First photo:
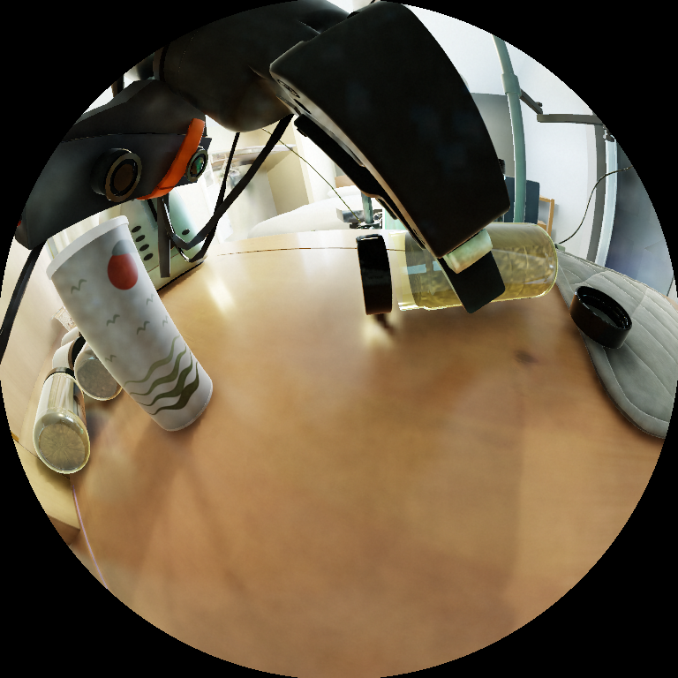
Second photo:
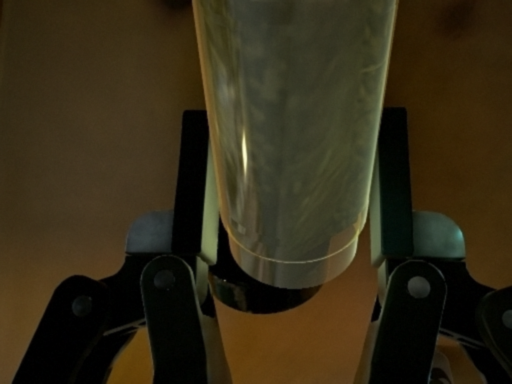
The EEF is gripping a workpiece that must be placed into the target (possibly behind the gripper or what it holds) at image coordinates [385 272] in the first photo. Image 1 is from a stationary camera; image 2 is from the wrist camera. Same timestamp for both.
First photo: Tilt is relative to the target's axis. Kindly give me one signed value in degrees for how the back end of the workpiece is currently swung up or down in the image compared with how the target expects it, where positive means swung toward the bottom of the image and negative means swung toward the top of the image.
-2°
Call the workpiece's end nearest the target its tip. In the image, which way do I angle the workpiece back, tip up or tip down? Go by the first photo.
Tip up
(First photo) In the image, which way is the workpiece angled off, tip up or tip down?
Tip down
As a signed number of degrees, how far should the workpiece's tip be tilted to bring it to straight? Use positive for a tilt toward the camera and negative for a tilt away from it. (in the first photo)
+3°
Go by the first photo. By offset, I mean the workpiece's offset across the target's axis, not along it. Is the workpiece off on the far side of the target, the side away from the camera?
No
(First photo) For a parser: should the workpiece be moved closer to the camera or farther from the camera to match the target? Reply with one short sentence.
It should be moved farther from the camera.
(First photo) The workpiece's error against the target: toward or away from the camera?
Toward
